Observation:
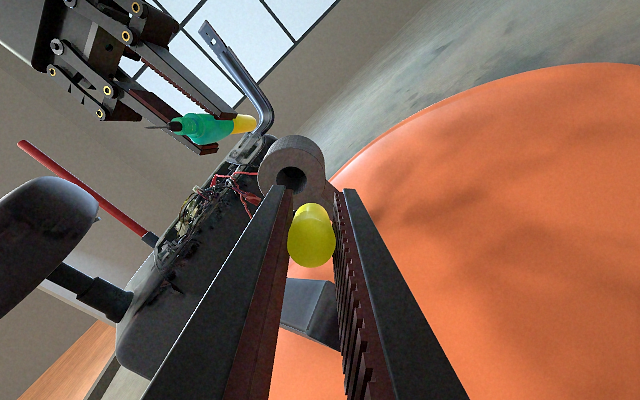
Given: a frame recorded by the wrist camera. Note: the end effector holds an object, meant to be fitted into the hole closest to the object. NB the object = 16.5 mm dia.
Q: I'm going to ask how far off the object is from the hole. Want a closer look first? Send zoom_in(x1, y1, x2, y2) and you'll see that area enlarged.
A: zoom_in(200, 110, 460, 370)
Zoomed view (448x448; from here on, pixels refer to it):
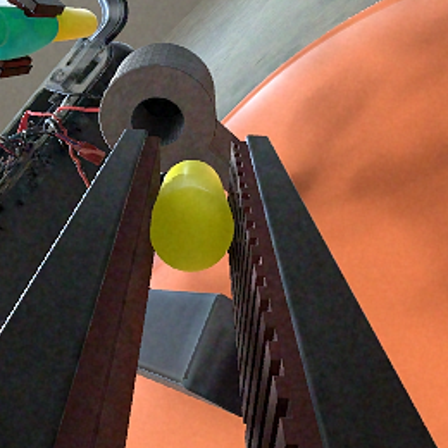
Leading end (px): (192, 189)
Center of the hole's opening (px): (157, 122)
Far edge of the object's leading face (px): (187, 218)
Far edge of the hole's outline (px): (155, 146)
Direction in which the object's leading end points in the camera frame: [-0.03, -0.08, 1.00]
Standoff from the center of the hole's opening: 34.8 mm
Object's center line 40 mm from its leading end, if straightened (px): (187, 296)
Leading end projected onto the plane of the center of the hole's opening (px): (194, 135)

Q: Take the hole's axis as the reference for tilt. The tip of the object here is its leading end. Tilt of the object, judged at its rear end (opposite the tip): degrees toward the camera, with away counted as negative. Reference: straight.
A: 23°

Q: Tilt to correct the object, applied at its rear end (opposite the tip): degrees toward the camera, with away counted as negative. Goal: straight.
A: -23°

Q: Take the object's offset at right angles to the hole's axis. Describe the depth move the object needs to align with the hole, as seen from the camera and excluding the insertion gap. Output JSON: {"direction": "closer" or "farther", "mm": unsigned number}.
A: {"direction": "closer", "mm": 3.2}

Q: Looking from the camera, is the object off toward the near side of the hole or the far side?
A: Far side
